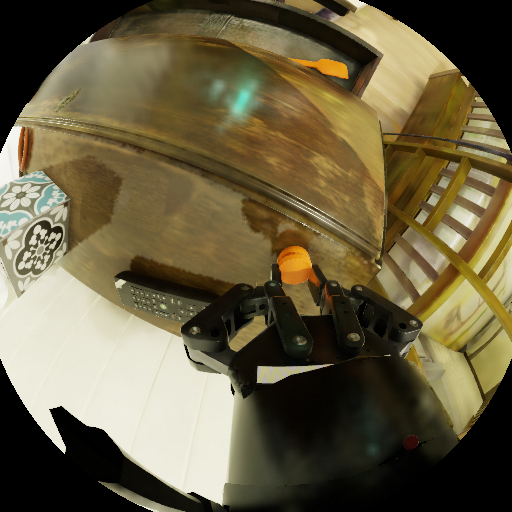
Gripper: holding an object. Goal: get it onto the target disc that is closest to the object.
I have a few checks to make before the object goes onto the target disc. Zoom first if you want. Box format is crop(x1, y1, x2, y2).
crop(250, 210, 350, 310)
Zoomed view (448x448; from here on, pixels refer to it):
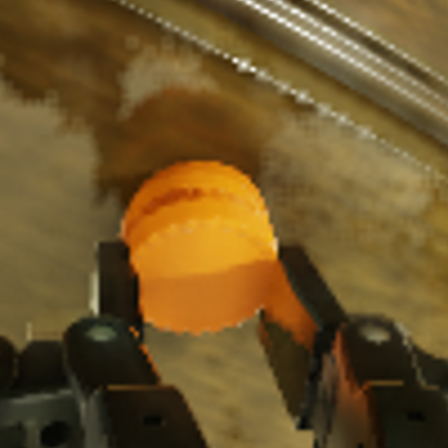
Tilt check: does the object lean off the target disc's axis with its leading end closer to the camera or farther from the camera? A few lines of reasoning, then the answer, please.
If it were straight, the object would be seen about 35° from end-on
It's seen about 44° from end-on
Its tail end leans 44 - 35 = 9° farther from the camera, so its leading end points closer to the camera
Answer: closer
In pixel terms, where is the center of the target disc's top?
[195, 251]
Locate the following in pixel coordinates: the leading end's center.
[198, 257]
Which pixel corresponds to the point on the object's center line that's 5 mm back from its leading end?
[201, 274]
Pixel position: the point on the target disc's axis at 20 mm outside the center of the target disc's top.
[204, 309]
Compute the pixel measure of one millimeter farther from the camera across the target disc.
3.9
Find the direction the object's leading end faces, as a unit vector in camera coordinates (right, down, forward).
[0.05, -0.64, 0.77]
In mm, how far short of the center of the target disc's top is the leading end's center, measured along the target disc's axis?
7.6 mm
